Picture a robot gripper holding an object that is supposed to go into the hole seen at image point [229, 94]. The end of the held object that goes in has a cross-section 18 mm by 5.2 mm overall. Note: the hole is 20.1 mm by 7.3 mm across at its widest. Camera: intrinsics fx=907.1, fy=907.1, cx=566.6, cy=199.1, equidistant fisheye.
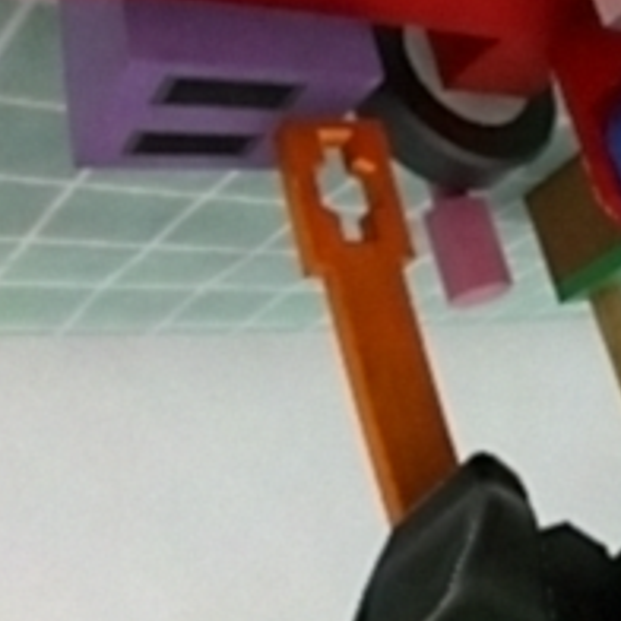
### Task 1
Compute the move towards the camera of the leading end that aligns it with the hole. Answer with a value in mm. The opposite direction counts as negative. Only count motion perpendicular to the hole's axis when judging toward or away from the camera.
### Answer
12.9

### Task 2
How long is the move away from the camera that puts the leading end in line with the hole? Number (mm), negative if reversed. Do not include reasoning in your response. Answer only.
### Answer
-12.9

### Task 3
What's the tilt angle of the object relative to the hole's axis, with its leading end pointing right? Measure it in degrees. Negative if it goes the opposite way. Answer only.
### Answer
1

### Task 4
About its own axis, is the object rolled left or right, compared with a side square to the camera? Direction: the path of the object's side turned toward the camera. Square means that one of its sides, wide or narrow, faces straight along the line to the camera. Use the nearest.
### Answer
right

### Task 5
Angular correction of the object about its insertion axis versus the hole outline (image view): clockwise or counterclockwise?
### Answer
clockwise

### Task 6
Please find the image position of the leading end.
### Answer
[326, 126]

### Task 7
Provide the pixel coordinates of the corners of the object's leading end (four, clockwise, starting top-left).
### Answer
[281, 117], [380, 119], [367, 134], [270, 134]

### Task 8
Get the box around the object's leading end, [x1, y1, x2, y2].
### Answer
[270, 117, 380, 134]

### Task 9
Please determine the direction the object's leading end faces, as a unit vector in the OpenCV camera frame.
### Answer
[-0.31, -0.90, 0.31]

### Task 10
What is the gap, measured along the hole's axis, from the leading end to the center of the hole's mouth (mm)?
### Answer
2.9 mm

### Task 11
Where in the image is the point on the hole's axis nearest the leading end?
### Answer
[232, 110]

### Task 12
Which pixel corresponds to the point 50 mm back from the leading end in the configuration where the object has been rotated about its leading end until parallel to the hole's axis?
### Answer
[410, 425]

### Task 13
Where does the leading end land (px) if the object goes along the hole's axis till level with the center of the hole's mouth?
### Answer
[322, 111]
